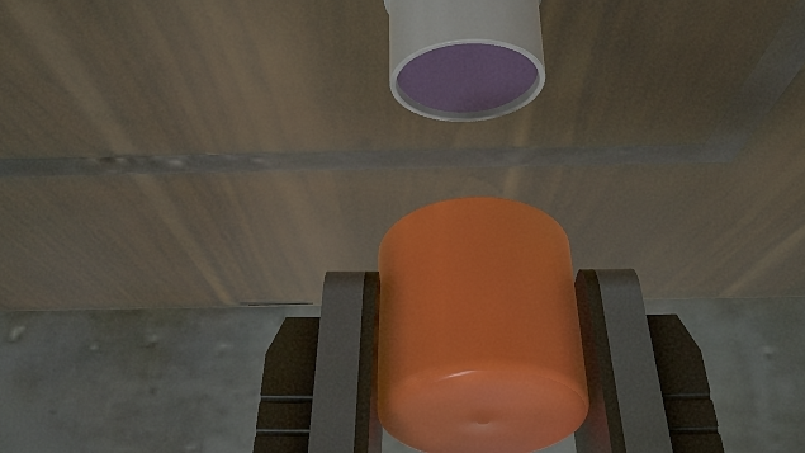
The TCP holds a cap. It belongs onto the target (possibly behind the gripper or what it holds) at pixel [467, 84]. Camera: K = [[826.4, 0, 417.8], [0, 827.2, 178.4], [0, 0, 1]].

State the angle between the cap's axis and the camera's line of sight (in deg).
55
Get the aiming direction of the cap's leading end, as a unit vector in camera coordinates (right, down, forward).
[-0.01, -0.76, 0.65]
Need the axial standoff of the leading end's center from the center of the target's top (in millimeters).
29.5
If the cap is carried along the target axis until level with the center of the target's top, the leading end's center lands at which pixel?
(464, 78)
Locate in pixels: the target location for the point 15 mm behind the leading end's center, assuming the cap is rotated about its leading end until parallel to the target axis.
(478, 360)
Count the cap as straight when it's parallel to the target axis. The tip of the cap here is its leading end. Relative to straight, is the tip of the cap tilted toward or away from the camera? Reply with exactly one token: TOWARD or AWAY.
AWAY
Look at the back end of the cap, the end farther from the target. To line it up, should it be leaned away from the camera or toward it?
Away
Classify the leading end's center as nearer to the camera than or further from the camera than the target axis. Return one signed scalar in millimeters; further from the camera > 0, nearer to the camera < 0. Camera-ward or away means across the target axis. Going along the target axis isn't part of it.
-1.8
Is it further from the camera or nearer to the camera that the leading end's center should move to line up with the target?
further
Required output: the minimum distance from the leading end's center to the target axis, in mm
1.8
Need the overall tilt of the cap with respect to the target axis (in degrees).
15
